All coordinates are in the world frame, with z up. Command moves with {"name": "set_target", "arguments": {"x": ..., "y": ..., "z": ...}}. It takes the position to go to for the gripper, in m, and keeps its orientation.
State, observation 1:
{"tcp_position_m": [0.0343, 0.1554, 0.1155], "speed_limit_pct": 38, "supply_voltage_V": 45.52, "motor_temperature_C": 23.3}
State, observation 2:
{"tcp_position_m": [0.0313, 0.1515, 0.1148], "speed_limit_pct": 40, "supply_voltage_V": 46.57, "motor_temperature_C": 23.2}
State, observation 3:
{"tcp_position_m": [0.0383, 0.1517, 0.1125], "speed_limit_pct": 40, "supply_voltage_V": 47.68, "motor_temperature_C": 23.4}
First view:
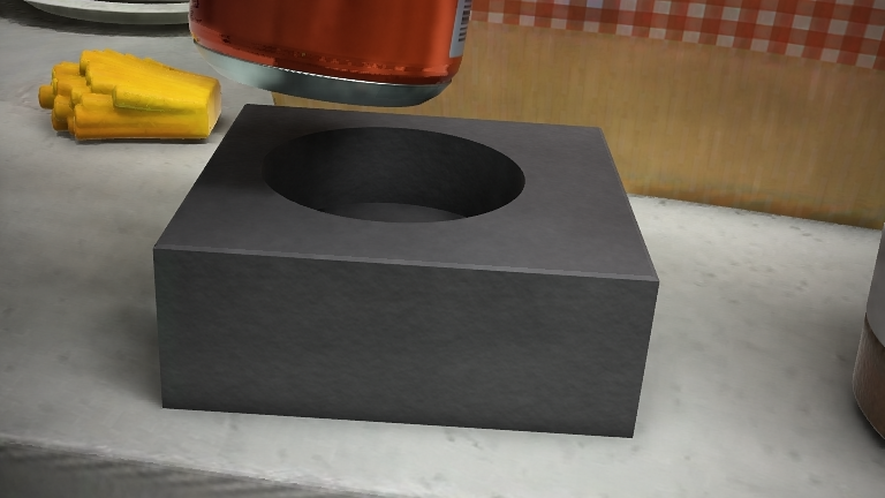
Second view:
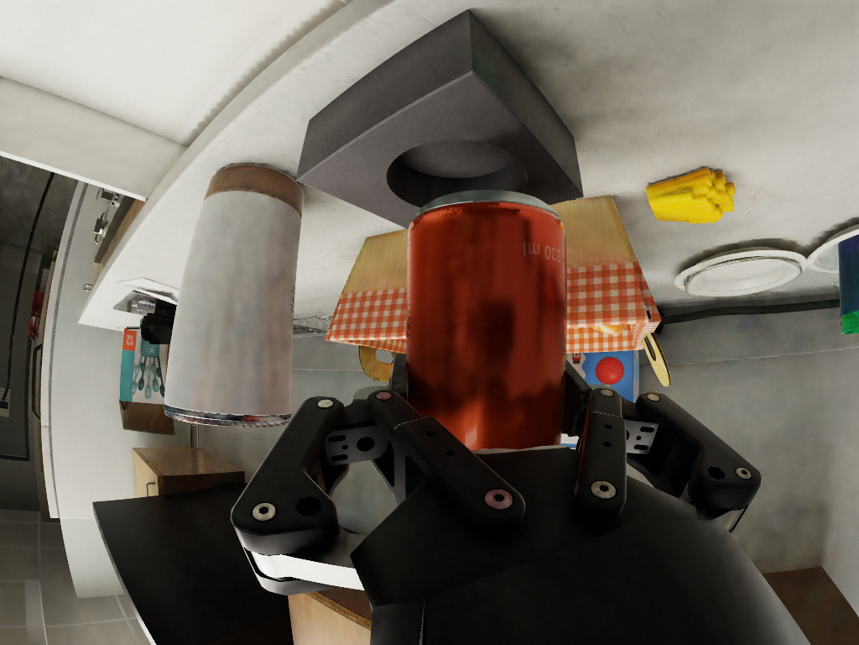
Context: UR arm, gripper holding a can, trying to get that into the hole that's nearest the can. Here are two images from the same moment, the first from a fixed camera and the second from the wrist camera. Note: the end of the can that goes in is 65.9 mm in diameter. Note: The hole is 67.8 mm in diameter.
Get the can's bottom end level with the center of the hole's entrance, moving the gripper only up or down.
{"name": "set_target", "arguments": {"x": 0.0383, "y": 0.1517, "z": 0.0900}}

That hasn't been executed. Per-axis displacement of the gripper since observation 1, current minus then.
[0.0040, -0.0037, -0.0030]
